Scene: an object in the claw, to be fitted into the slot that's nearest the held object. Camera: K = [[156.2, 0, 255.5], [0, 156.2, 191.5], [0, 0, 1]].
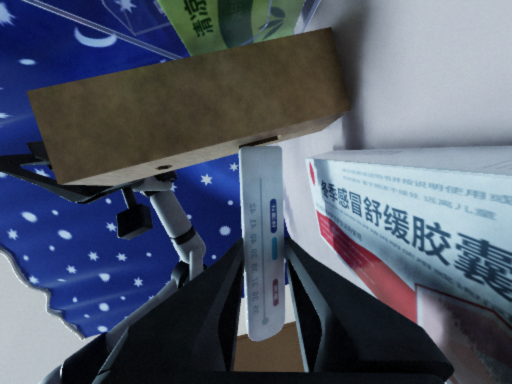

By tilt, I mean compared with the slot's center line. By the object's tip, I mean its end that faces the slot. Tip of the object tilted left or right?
Right
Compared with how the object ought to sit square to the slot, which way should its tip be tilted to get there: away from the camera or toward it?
Away from the camera
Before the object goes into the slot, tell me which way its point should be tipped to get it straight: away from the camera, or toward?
Away
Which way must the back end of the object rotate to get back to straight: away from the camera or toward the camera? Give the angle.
Toward the camera, 2°
